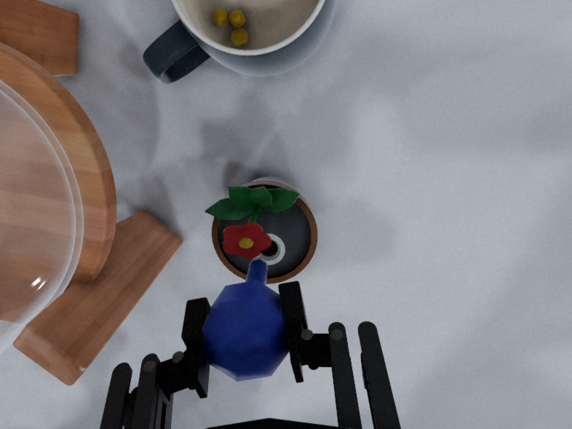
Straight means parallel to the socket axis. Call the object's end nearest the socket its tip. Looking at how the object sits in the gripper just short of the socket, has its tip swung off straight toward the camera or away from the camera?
Its tip has swung 6.7° away from the camera.

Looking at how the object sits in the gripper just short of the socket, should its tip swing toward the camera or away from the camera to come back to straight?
Its tip should swing 6.7° toward the camera.

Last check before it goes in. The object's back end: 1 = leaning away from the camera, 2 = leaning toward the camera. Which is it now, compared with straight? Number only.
2

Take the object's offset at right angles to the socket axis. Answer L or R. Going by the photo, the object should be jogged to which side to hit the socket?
R

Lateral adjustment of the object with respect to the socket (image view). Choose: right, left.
Right

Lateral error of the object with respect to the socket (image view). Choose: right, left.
Left
